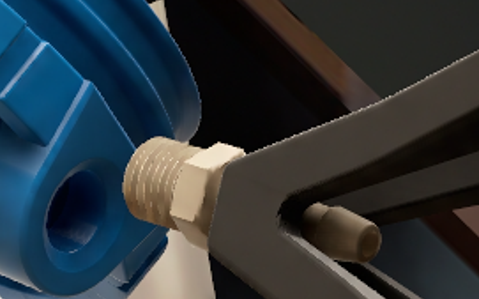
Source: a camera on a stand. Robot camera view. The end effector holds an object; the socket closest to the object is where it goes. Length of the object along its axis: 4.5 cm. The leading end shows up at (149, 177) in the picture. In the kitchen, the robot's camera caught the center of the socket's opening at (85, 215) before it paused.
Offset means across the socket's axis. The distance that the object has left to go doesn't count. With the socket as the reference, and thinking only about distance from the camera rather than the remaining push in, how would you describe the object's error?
Closer to the camera than the target

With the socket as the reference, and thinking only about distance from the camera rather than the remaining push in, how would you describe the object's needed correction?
Further from the camera

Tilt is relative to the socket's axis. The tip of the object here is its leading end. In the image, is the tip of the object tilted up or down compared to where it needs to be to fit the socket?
down

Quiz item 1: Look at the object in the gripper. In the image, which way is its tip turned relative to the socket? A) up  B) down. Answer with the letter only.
B

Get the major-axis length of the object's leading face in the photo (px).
85 px

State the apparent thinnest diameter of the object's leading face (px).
53 px

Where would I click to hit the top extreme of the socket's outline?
(105, 164)

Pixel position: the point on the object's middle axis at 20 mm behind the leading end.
(246, 206)

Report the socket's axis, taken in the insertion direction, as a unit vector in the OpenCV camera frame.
[-0.72, -0.30, 0.63]

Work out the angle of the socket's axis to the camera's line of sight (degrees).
50°

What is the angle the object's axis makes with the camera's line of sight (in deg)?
51°

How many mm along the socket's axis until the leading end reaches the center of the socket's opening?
15 mm

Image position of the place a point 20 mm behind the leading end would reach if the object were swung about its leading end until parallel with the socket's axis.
(243, 214)

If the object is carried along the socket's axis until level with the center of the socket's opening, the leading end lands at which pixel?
(83, 151)
